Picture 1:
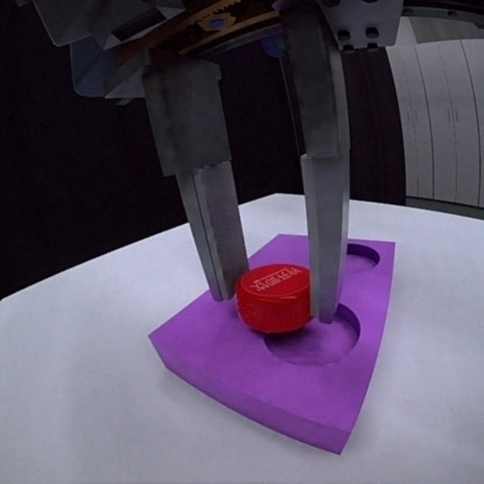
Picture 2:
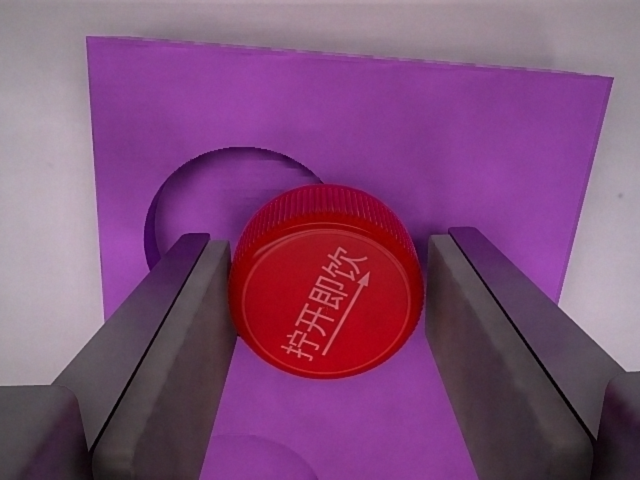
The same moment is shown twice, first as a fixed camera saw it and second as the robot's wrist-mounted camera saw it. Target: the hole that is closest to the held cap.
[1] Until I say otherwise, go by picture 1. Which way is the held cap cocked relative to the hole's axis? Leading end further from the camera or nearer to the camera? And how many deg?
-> Nearer, 5°
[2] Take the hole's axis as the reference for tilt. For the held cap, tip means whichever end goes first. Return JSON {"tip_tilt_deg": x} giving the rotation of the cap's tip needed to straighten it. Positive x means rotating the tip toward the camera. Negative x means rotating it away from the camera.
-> {"tip_tilt_deg": -5}
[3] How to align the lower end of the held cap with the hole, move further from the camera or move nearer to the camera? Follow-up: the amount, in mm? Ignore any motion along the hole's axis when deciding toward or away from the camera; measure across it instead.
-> Nearer, 6.9 mm
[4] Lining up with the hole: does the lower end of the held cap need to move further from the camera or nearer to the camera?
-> Nearer
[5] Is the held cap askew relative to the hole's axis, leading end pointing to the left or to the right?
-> Left
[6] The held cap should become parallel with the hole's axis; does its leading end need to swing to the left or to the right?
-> Right
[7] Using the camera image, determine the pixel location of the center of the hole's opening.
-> (311, 327)
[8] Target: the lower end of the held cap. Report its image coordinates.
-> (278, 308)
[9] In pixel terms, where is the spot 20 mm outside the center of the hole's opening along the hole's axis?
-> (309, 280)
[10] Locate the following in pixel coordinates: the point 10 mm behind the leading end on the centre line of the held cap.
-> (276, 284)
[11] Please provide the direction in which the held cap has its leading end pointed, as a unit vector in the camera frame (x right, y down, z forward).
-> [0.12, 0.95, 0.29]
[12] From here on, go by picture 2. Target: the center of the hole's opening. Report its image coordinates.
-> (246, 247)
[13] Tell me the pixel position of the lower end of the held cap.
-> (324, 266)
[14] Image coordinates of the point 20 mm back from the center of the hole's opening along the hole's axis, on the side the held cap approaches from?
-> (232, 298)
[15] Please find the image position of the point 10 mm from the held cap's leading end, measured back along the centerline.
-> (325, 298)
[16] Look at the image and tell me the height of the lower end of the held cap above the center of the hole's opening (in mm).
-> 5.1 mm
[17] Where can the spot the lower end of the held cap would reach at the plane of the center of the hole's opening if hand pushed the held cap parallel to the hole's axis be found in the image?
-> (323, 255)
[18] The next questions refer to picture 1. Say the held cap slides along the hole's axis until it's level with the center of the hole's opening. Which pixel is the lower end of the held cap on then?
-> (279, 318)
